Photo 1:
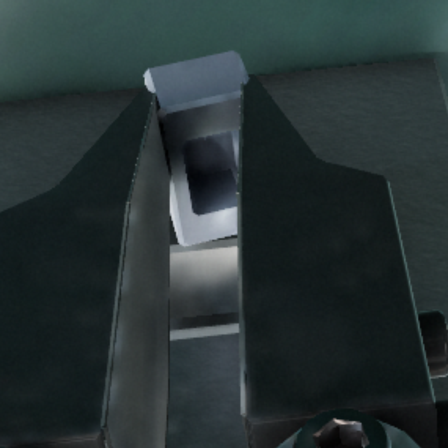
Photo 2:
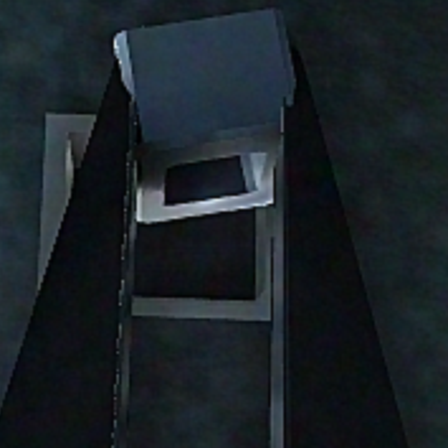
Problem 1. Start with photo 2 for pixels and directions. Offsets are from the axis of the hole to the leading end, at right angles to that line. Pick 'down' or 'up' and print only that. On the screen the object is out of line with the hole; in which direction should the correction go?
down
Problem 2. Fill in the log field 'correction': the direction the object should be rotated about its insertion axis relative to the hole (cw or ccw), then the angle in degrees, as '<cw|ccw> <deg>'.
cw 11
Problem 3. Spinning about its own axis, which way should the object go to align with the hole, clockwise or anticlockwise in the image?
It should go clockwise.
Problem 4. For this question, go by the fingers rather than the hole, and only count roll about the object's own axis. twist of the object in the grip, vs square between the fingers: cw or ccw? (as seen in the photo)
ccw
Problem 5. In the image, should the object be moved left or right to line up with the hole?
Left
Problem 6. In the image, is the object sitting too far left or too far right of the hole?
Right
